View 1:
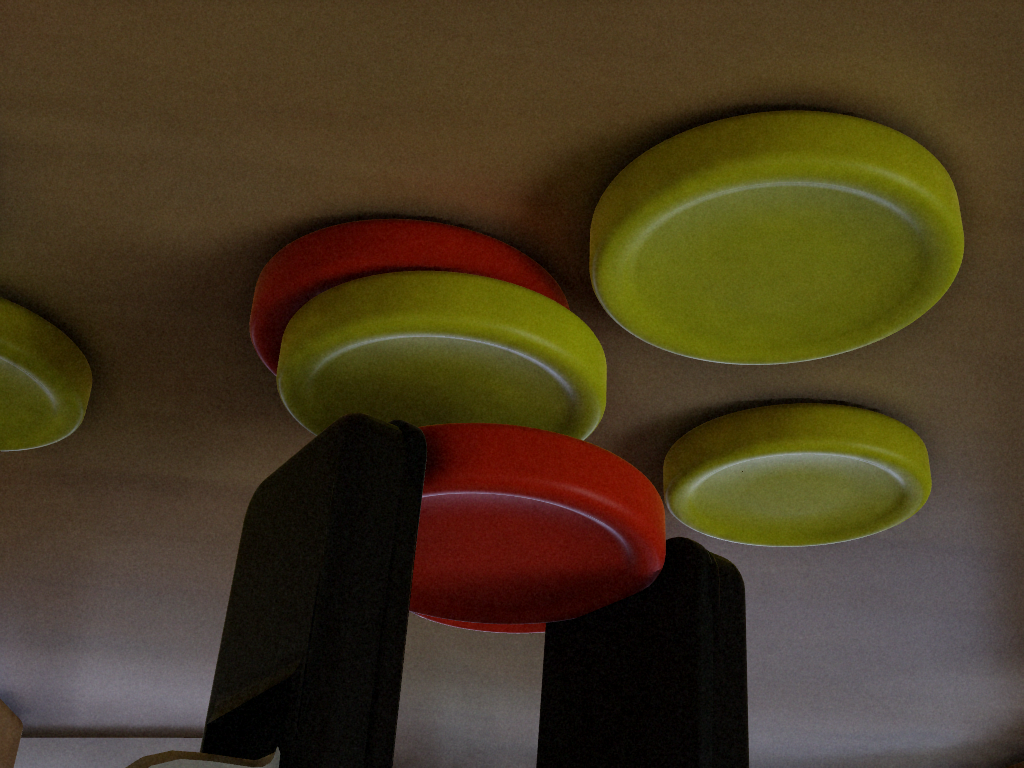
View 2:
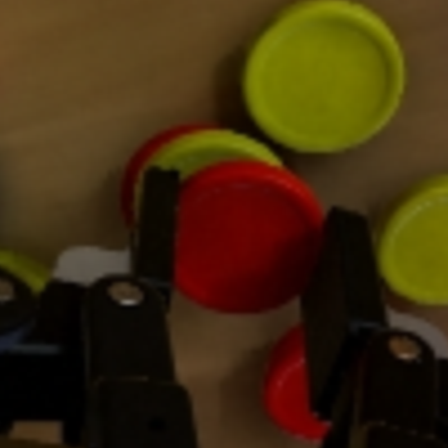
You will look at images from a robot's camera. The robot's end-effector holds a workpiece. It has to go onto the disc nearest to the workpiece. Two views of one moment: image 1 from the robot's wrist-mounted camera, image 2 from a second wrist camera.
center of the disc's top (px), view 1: [441, 408]
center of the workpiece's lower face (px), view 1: [491, 505]
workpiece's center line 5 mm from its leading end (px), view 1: [488, 555]
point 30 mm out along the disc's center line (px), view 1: [414, 722]
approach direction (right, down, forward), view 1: [0.05, -0.88, 0.48]
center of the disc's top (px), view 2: [213, 212]
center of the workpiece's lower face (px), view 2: [241, 231]
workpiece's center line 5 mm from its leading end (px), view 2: [241, 245]
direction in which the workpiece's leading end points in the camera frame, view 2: [-0.06, -0.37, 0.93]
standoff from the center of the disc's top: 0.010 m
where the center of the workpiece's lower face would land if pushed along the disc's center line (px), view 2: [239, 203]
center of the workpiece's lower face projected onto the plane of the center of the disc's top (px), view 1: [497, 410]

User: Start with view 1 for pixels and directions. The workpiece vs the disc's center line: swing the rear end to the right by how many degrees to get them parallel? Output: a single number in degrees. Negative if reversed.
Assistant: 0.6

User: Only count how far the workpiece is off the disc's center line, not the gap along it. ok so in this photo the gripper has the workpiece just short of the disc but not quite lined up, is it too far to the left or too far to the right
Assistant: too far to the right

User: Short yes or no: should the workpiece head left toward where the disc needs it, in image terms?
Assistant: Yes

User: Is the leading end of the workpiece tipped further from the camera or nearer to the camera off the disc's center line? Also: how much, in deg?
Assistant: 3.7 deg further
